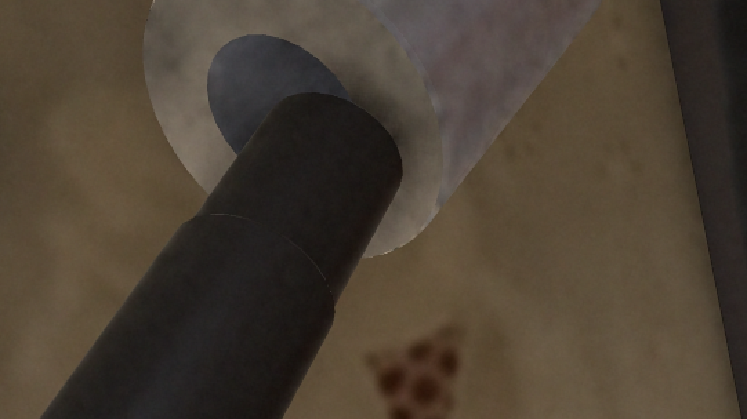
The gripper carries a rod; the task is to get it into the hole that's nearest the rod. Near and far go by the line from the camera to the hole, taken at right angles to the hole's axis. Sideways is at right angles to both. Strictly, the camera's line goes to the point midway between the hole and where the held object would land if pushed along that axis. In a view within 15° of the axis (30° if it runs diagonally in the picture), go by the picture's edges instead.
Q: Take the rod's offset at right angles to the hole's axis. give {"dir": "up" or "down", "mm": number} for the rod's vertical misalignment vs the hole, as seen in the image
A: {"dir": "down", "mm": 5.3}
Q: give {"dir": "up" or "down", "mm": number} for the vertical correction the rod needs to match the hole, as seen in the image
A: {"dir": "up", "mm": 5.3}
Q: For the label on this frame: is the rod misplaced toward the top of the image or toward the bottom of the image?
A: Bottom
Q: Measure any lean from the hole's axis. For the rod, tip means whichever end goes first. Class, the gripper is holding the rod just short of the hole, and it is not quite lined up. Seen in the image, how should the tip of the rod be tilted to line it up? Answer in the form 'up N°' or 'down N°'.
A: down 8°
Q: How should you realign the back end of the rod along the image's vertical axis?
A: Tilt it up
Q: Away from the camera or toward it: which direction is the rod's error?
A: Toward the camera.
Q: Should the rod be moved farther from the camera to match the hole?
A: Yes
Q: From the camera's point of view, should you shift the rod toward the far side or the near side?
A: The far side
